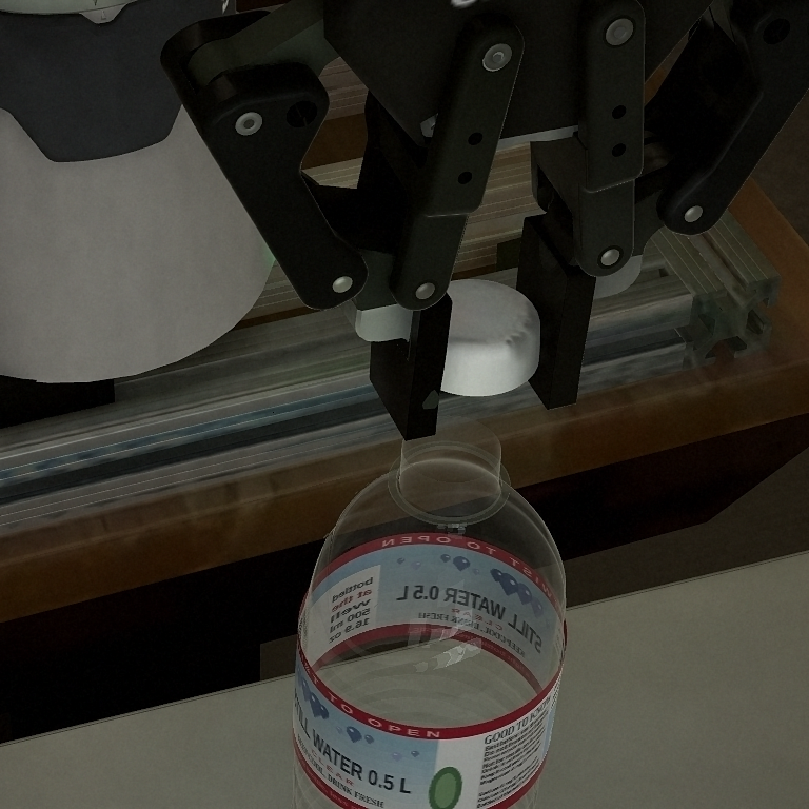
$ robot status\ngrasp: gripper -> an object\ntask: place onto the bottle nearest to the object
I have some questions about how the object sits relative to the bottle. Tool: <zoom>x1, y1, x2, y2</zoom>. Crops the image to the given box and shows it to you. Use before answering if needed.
<zoom>320, 310, 610, 600</zoom>
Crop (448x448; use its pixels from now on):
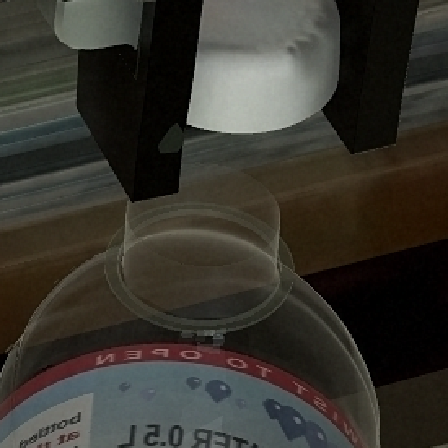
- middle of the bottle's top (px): (203, 213)
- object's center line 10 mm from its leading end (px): (239, 15)
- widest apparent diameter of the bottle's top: 155 px
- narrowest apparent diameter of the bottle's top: 103 px
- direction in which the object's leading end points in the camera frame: [-0.03, 0.79, 0.61]
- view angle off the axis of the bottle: 48 deg

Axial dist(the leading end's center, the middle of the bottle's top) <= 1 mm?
no
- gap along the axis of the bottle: 31.0 mm
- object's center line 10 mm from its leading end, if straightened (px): (240, 17)
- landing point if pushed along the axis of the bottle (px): (221, 237)

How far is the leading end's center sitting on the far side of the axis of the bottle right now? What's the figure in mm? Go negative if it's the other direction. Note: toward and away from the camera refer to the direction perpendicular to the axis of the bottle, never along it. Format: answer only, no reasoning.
-4.8

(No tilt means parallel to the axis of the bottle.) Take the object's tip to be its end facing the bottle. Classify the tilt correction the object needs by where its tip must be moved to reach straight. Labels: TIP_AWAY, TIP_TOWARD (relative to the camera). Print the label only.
TIP_AWAY

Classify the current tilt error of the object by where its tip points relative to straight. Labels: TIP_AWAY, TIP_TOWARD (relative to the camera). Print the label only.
TIP_TOWARD

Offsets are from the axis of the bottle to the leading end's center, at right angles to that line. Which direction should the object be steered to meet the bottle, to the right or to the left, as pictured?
It should be steered to the left.
